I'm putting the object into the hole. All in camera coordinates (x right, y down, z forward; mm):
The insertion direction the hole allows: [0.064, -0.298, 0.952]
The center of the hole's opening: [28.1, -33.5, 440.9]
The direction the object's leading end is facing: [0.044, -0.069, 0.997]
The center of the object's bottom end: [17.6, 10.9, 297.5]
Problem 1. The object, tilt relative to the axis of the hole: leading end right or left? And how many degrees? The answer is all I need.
1.1 degrees left

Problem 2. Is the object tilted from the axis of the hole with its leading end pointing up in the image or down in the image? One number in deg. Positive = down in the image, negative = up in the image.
13.4

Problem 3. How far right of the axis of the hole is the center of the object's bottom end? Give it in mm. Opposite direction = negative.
-0.8

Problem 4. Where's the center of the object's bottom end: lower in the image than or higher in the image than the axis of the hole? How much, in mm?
0.5 mm higher
